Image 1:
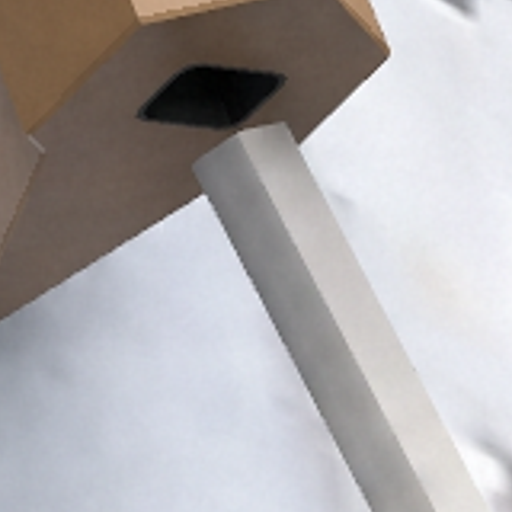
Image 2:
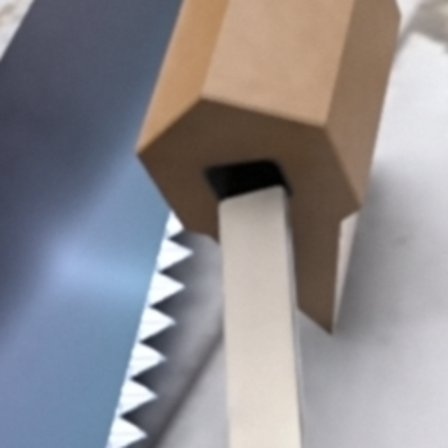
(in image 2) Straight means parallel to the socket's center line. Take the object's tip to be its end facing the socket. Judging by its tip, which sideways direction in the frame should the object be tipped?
Right
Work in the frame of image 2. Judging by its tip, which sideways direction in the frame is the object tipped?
Left
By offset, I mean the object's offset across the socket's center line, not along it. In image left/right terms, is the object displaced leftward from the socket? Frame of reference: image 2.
No
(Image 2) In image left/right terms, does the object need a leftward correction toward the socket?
Yes
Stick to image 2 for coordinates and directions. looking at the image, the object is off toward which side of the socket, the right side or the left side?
the right side
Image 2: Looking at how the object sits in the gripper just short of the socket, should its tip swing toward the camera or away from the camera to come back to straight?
Its tip should swing 3° toward the camera.
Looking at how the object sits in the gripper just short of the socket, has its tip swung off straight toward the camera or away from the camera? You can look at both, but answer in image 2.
Its tip has swung 3° away from the camera.
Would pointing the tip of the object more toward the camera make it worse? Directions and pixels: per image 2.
No
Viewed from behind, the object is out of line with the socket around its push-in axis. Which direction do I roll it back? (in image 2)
Counterclockwise
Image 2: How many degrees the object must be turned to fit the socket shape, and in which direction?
11° counterclockwise
